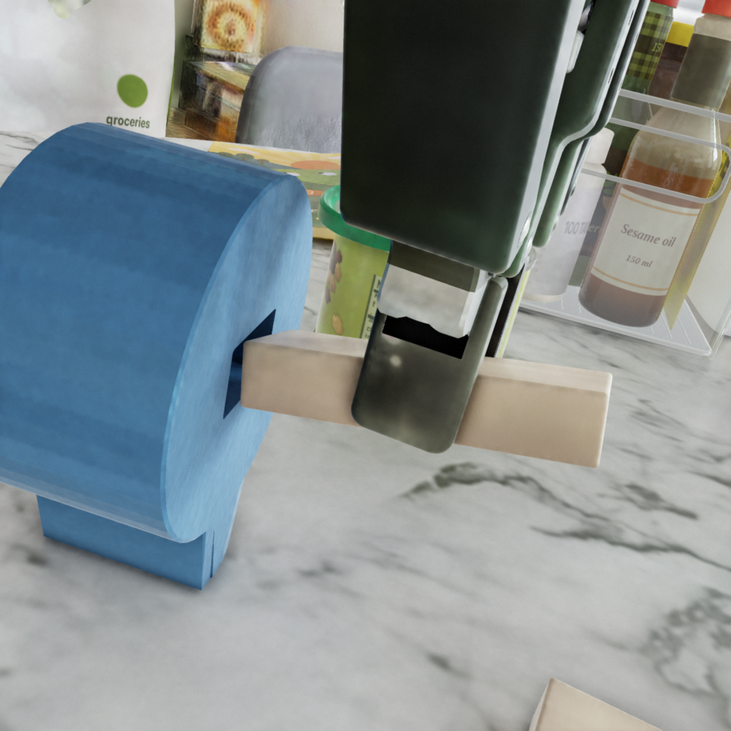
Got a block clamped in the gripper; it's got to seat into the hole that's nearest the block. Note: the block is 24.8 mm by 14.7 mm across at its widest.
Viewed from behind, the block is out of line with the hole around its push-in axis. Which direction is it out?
Clockwise

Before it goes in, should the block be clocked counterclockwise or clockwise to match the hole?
counterclockwise

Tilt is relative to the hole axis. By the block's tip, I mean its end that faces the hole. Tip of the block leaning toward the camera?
No

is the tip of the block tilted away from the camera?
yes

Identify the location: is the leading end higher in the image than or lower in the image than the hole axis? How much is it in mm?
0 mm

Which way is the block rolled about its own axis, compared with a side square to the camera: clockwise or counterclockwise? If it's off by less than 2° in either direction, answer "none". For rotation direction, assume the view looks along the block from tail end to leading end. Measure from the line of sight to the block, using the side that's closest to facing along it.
Counterclockwise

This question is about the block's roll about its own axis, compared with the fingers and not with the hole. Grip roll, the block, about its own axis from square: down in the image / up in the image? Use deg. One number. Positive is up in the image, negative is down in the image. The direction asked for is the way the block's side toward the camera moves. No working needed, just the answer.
7

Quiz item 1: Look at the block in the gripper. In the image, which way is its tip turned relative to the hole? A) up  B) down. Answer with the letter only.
B

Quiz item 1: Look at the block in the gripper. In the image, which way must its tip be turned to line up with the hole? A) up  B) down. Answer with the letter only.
A
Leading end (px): (266, 365)
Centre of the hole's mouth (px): (250, 361)
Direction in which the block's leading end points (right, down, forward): [-0.94, -0.14, 0.31]
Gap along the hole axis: 4 mm
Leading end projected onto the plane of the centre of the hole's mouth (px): (250, 361)
